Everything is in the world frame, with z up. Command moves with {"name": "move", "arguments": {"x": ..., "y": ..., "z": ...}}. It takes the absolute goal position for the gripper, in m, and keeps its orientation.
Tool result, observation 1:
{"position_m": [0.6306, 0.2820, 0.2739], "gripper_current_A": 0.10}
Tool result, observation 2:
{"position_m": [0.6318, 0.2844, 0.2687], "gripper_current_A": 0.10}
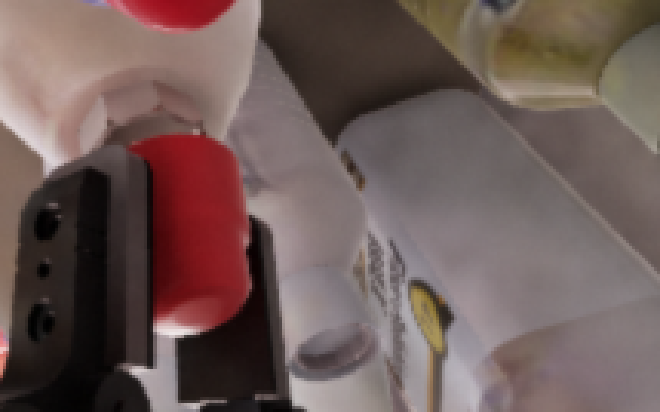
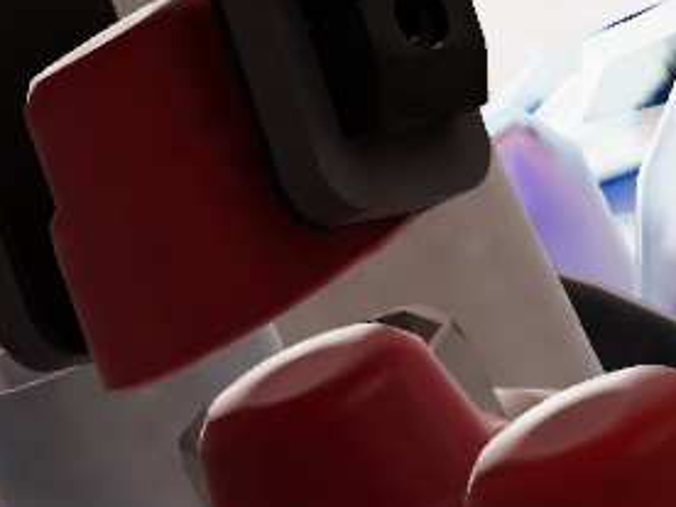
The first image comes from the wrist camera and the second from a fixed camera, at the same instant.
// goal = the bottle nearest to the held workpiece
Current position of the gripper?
[0.6318, 0.2844, 0.2687]
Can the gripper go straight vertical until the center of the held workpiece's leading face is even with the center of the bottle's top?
{"name": "move", "arguments": {"x": 0.6318, "y": 0.2844, "z": 0.2596}}
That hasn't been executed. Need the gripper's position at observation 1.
[0.6306, 0.2820, 0.2739]
